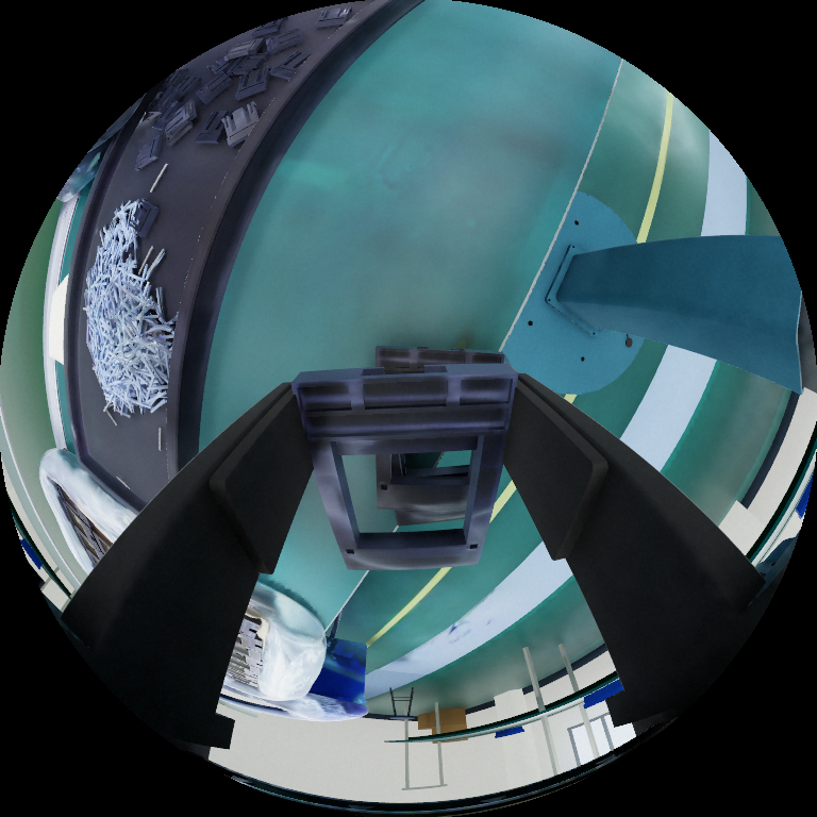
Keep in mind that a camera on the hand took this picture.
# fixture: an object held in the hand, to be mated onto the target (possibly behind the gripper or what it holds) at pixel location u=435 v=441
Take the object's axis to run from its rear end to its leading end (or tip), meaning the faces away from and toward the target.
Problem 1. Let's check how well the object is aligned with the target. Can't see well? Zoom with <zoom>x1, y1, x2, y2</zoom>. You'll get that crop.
<zoom>190, 260, 630, 700</zoom>
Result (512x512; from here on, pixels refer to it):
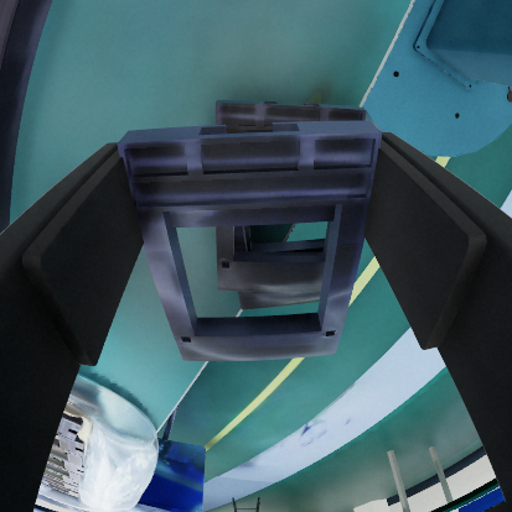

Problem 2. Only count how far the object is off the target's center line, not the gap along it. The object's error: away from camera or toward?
Toward the camera.

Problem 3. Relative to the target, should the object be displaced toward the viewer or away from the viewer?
Away from the viewer

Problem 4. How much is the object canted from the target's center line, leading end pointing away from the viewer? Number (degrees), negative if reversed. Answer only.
-7

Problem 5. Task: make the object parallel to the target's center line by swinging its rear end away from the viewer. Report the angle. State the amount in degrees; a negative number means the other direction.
-7

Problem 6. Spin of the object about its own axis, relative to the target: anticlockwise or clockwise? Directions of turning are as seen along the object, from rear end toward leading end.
Anticlockwise
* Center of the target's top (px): (285, 211)
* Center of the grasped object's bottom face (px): (255, 264)
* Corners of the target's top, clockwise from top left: (214, 101), (367, 109), (335, 290), (216, 290)
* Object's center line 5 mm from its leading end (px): (255, 277)
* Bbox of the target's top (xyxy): [214, 101, 367, 290]
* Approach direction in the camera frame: [-0.01, -0.36, 0.93]
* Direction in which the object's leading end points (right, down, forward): [-0.03, -0.47, 0.88]
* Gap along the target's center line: 37.5 mm
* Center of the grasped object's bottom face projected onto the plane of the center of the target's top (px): (253, 203)
